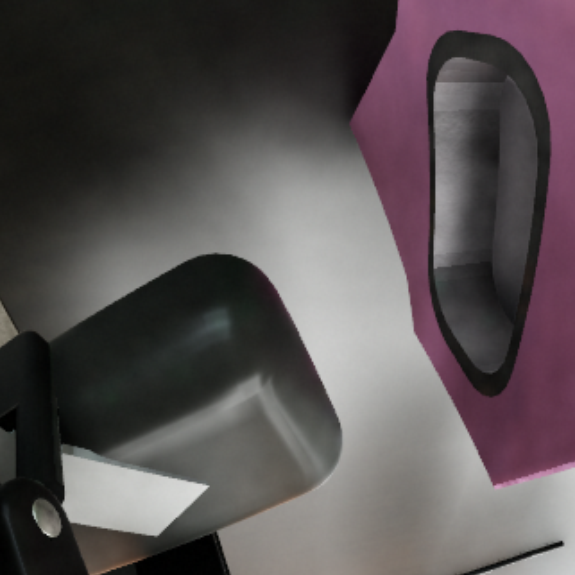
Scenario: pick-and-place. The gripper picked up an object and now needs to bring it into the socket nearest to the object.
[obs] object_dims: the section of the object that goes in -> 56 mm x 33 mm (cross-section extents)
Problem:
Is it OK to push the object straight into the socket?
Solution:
Not yet. Tilt the object's tail end 17.2° toward the top of the picture and 3.6° to the near side, pivoting on its leading end. Roll it 6.3° counterclockwise, as seen from its tail end. Move the object 0.0211 m toward the top of the picture and 0.0131 m to the near side. Then guide it straight in.
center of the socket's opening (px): [474, 219]
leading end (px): [310, 358]
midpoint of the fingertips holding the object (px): [91, 424]
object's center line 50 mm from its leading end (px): [100, 460]
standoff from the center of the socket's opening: 0.0335 m
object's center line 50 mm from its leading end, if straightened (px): [71, 399]
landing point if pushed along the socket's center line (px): [464, 332]
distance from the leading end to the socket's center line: 0.0248 m
